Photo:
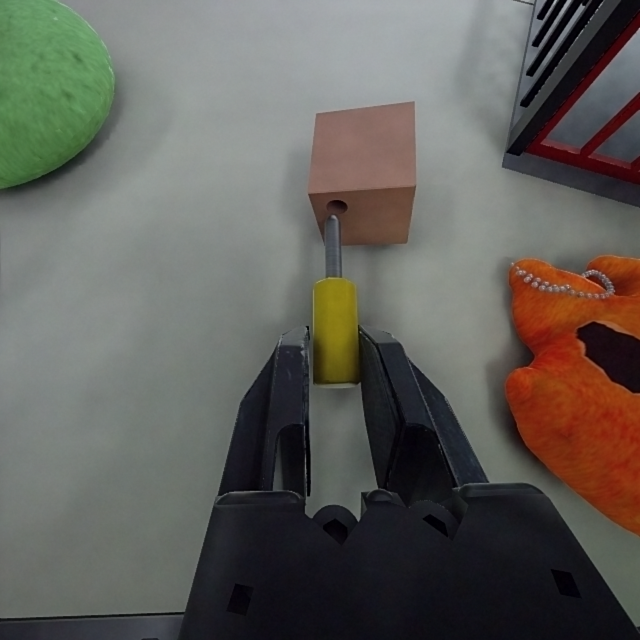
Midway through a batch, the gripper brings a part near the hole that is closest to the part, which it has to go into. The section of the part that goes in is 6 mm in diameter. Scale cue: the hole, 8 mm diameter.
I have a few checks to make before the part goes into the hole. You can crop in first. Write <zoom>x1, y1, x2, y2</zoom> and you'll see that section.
<zoom>280, 170, 390, 280</zoom>
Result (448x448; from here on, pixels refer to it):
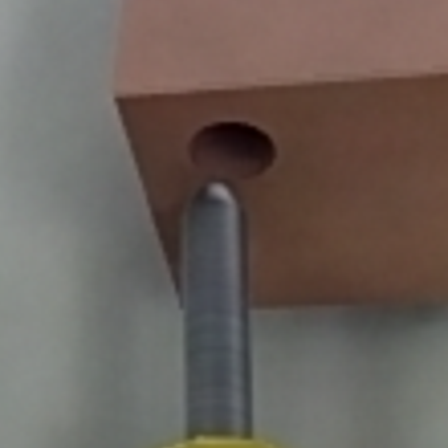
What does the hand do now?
Tilt the part's back end 5° left, pivoting on its leading end. Shift the part 1.3 mm right and 3.0 mm closer to the camera. Then guide it straight in.
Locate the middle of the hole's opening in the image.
(232, 151)
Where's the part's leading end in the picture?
(214, 195)
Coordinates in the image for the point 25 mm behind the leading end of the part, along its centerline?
(219, 439)
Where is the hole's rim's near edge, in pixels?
(234, 121)
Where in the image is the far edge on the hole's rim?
(229, 179)
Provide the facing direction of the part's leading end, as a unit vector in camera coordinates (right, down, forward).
[0.00, -0.95, 0.32]
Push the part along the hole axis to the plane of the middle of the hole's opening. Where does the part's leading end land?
(215, 172)
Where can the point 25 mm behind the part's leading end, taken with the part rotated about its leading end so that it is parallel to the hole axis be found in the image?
(195, 442)
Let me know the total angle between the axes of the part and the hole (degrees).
5°
